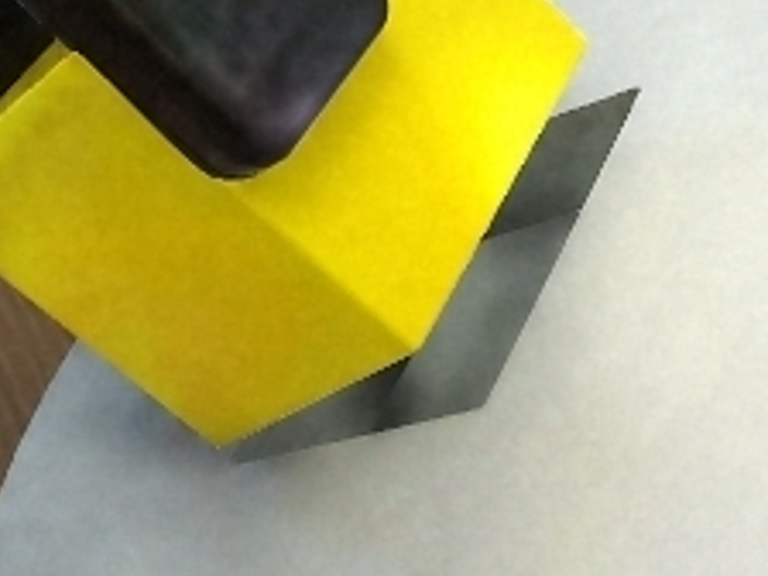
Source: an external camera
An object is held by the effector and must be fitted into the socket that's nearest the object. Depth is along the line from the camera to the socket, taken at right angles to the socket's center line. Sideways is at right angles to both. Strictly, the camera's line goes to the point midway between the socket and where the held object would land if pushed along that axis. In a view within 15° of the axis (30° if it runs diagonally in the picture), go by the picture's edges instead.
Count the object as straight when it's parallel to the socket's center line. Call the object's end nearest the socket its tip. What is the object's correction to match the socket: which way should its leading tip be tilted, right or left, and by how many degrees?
Left, 6 degrees
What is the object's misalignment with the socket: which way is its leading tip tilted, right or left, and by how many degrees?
Right, 6 degrees
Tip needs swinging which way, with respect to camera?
Away from the camera.
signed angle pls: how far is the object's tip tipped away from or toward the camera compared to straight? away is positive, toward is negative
-10°
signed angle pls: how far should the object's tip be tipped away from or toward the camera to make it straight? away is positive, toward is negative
+10°
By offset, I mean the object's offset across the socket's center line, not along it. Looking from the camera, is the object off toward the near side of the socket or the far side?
Near side
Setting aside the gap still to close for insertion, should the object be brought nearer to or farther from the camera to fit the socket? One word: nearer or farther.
farther
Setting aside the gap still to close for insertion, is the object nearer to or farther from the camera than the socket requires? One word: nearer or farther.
nearer
